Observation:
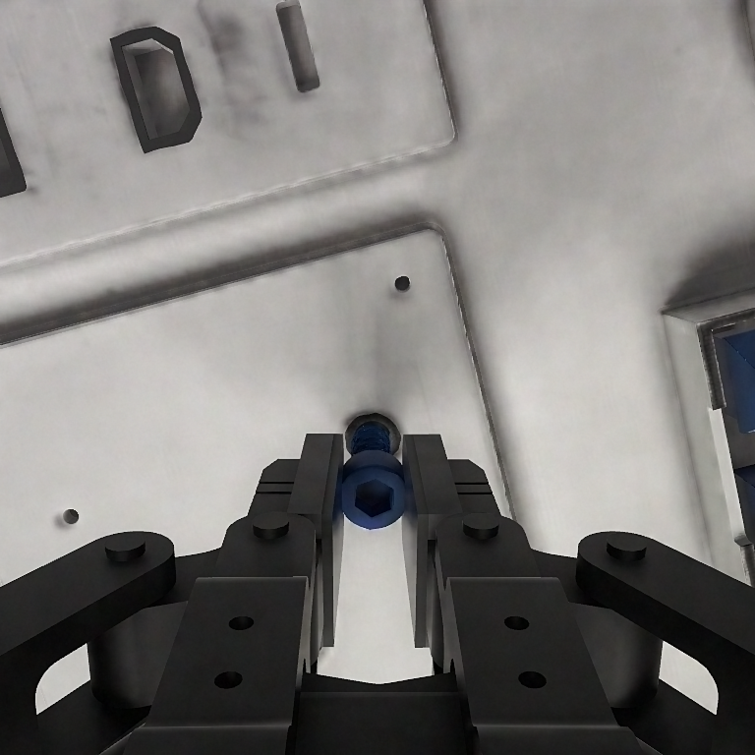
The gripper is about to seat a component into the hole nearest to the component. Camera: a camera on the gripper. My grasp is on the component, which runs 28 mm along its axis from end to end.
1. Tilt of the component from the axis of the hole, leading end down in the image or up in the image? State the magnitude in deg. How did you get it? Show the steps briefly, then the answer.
Leading end at (370, 441)
20 mm back along its center line: (372, 480)
If it were straight, that would be at (371, 468)
The difference has a component of 12.0 px down in the image
At about 5.11 px/mm, that's 12.0 / 5.11 = 2.3 mm
Its tail end leans asin(2.3 / 20) = 7° that way, so its leading end points up in the image
Final answer: 7° up

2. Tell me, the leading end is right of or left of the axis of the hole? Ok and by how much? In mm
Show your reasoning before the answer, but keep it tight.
Leading end at (370, 441), hole at (372, 439)
Gap along the axis ≈ 1.1 mm
Pushed straight in, it lands at (370, 440)
Its miss has a component of 1.8 px left
Scale that way ≈ 4.69 px/mm
Offset = 1.8 / 4.69 = 0.4 mm
Final answer: 0.4 mm left

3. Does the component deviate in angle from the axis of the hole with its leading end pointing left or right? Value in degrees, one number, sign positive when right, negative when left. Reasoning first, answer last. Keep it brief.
Leading end at (370, 441)
20 mm back along its center line: (372, 480)
If it were straight, that would be at (371, 468)
The difference has a component of 1.4 px right
At about 5.29 px/mm, that's 1.4 / 5.29 = 0.3 mm
Its tail end leans asin(0.3 / 20) = 1° that way, so its leading end points left
Final answer: -1
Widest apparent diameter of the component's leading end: 39 px
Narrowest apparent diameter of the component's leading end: 36 px
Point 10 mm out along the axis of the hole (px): (372, 451)
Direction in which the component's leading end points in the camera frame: [-0.03, -0.29, 0.96]
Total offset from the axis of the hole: 0.5 mm
